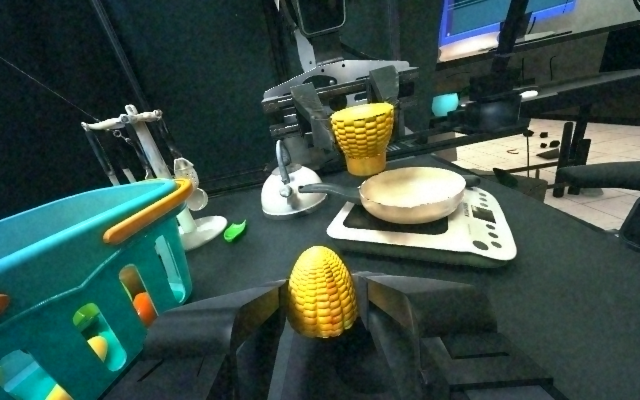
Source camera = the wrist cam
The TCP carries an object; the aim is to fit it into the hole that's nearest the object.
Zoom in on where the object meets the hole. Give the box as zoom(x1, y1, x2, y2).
zoom(210, 130, 480, 400)
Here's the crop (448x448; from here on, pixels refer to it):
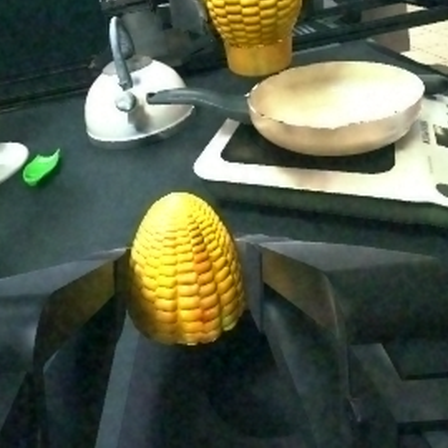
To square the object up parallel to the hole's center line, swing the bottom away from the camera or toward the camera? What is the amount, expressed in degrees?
Away, 9°
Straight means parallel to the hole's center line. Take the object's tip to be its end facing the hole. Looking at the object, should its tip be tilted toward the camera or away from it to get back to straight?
away
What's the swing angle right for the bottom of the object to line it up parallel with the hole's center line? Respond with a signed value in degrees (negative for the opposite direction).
8
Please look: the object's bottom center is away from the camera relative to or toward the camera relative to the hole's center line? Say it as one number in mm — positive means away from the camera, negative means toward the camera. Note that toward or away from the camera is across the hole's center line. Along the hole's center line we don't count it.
11.3
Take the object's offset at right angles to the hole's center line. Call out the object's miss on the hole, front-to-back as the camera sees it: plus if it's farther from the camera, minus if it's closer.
+11.3 mm
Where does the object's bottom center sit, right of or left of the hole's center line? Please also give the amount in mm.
Left, 20.1 mm
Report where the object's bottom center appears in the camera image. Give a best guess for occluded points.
[186, 299]
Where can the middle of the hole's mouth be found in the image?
[262, 363]
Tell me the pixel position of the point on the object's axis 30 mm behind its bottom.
[179, 219]
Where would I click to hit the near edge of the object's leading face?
[193, 348]
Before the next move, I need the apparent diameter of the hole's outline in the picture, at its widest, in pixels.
135 px
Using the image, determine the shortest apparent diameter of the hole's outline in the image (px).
125 px
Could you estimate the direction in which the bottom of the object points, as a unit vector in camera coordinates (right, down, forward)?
[0.08, 0.97, 0.25]
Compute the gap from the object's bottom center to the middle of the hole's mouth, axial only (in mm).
23.9 mm
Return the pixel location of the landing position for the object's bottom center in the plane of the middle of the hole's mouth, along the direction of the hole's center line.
[199, 345]
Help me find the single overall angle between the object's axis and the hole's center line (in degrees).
12°
